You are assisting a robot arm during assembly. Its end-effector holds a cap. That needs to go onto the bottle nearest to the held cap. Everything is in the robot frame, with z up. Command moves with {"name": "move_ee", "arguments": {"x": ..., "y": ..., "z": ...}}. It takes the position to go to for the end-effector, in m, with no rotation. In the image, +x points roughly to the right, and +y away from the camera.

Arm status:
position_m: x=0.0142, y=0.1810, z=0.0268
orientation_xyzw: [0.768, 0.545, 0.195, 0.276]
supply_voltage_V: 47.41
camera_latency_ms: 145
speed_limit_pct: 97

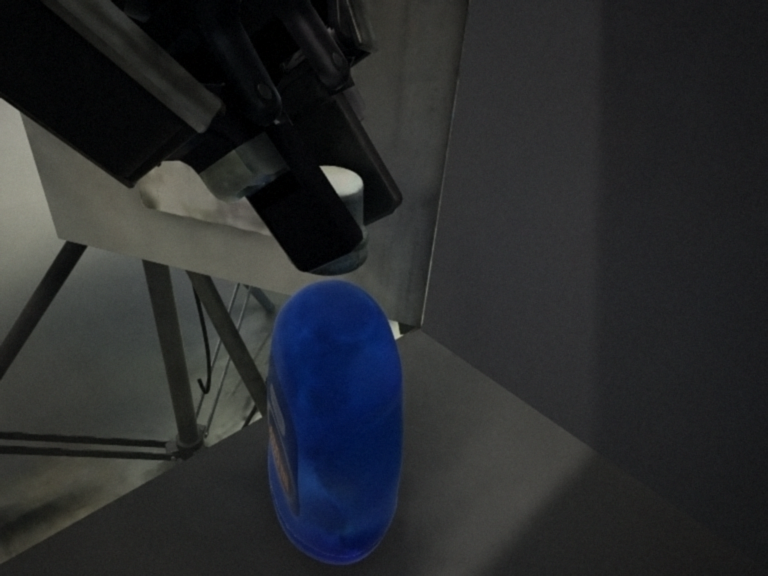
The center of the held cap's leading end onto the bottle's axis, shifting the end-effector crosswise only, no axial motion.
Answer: {"name": "move_ee", "arguments": {"x": 0.0178, "y": 0.1789, "z": 0.0268}}
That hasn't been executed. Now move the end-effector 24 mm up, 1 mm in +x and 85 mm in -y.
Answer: {"name": "move_ee", "arguments": {"x": 0.0152, "y": 0.0960, "z": 0.0508}}
